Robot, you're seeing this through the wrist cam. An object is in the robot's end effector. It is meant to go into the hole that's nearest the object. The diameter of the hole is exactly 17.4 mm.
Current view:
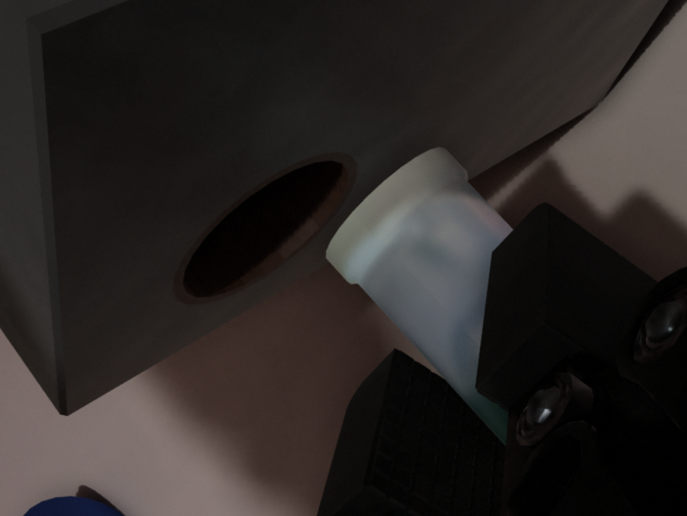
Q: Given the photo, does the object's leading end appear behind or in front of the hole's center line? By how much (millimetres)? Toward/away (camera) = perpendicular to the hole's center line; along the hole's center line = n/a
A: 7 mm behind
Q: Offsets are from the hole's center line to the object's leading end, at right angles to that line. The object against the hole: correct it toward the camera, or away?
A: toward the camera
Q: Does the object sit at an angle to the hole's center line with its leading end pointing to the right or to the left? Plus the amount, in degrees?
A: 3° left
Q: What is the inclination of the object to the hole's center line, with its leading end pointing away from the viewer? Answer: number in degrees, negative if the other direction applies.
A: -4
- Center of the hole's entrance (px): (268, 231)
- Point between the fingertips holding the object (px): (516, 361)
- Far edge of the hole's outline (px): (292, 253)
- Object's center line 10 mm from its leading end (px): (459, 283)
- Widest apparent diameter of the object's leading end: 162 px
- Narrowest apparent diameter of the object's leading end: 37 px
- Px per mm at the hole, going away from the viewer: 4.1
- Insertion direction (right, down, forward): [-0.62, -0.75, 0.23]
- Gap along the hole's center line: 3 mm
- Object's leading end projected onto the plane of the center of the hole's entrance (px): (368, 183)
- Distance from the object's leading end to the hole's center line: 12 mm
